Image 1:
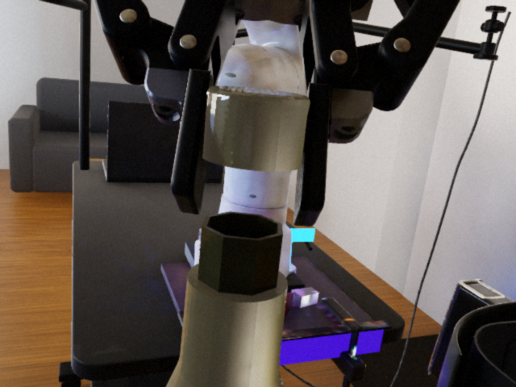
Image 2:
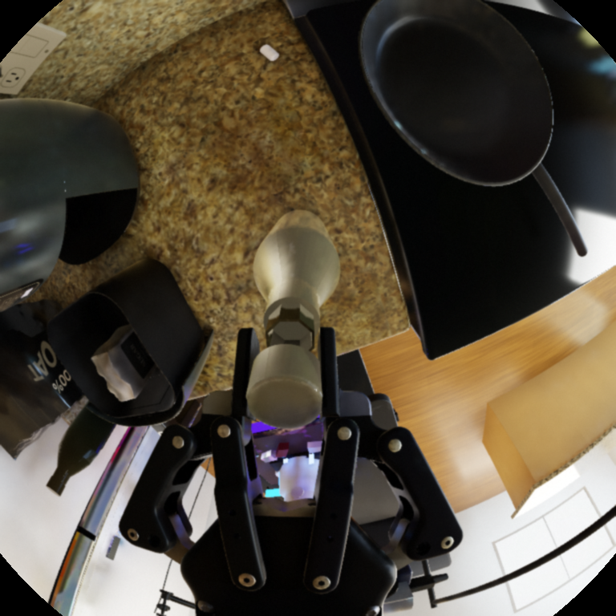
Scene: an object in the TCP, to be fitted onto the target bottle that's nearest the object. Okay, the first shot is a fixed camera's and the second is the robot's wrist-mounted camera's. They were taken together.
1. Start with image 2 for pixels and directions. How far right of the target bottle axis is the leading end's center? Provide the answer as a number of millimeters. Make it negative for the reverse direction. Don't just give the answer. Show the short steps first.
Leading end at (286,373), target bottle at (290,340)
Gap along the axis ≈ 19.0 mm
Pushed straight on, it lands at (289,348)
Its miss has a component of 0.3 px left
Scale that way ≈ 2.05 px/mm
Offset = 0.3 / 2.05 = 0.1 mm
Answer: -0.1
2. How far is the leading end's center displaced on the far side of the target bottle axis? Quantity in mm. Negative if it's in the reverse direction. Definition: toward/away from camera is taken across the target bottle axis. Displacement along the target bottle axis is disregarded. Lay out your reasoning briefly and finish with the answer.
Image 2: leading end at (286,373), target bottle at (290,340)
Image 1: leading end at (252,159), target bottle at (243,224)
Let g be the gap along the axis, d the offset away from image 2's camera, and s the offset to the right in image 2
s ≈ -0.1 mm
In image 2 it looks 14.5 mm out along the axis: 0.54 g + 0.84 d = 14.5
In image 1 it looks 19.6 mm out along the axis: 0.95 g + 0.32 d + 0.04 s = 19.6
Solving: g = 18.9 mm, d = 5.1 mm
Answer: 5.1
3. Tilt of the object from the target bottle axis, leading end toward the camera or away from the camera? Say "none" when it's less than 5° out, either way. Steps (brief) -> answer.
Leading end at (286,373)
10 mm back along its center line: (285,388)
If it were straight, that would be at (285,388)
The difference has a component of 0.0 px toward the camera
At about 1.78 px/mm, that's 0.0 / 1.78 = 0.0 mm
Its rear end leans asin(0.0 / 10) = 0° that way
Answer: none
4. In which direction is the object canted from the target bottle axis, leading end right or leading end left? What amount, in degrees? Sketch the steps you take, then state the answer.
Leading end at (286,373)
10 mm back along its center line: (285,388)
If it were straight, that would be at (285,388)
The difference has a component of 0.0 px right
At about 2.47 px/mm, that's 0.0 / 2.47 = 0.0 mm
Its rear end leans asin(0.0 / 10) = 0° that way
Answer: 0°
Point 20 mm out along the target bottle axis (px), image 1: (249,159)
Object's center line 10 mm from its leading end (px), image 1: (255,125)
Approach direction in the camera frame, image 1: [-0.10, 0.96, 0.26]
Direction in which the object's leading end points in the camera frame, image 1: [-0.10, 0.96, 0.26]
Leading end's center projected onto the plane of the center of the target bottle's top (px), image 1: (246,219)
